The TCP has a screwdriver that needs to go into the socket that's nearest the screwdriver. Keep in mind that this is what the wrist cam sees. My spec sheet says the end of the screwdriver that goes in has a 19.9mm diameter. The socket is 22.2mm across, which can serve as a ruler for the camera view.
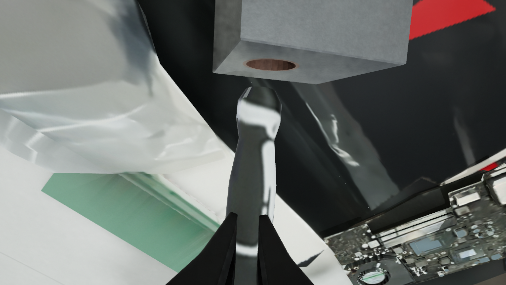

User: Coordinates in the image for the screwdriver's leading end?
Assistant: (260, 91)
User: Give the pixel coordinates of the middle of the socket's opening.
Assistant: (270, 65)
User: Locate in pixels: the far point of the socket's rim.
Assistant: (270, 70)
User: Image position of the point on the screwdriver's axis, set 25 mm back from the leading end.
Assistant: (255, 145)
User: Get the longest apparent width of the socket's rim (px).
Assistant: 50
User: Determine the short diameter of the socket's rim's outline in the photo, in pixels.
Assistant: 11
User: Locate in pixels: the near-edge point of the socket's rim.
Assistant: (271, 59)
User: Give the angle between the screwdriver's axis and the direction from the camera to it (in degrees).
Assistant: 73
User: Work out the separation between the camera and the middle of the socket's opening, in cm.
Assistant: 11.6 cm
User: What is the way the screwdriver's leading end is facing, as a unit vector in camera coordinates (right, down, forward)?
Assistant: [0.09, -0.99, 0.09]
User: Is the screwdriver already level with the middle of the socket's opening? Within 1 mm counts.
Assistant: no
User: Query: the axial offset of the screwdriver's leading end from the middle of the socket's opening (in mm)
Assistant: 11.7
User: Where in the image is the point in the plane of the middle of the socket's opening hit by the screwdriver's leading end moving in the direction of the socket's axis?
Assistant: (262, 65)
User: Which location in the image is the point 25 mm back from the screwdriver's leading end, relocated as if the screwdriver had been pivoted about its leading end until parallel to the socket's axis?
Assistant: (257, 145)
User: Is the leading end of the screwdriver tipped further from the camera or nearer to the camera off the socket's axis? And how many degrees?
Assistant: 10° further
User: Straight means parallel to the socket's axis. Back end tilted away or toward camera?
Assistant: toward
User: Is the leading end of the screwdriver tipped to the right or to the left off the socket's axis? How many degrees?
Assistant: 1° right
